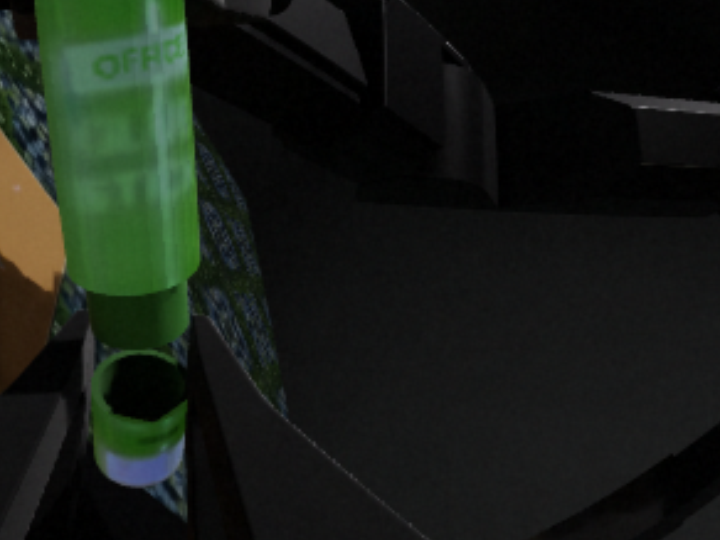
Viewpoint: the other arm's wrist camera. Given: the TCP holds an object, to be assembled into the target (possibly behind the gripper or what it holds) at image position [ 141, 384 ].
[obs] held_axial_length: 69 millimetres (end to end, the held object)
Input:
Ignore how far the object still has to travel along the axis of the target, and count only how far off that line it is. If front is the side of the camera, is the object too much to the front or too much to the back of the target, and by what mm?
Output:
Too much to the front, 8.8 mm.
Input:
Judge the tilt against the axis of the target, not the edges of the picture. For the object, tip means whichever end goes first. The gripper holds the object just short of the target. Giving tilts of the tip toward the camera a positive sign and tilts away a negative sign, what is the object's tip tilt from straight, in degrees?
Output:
+11°
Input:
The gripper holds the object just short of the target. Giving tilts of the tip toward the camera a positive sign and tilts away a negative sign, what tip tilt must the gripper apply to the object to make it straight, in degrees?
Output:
-11°
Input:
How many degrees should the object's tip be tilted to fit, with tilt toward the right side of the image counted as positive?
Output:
-6°
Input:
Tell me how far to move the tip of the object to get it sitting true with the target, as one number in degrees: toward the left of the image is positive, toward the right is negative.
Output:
6°
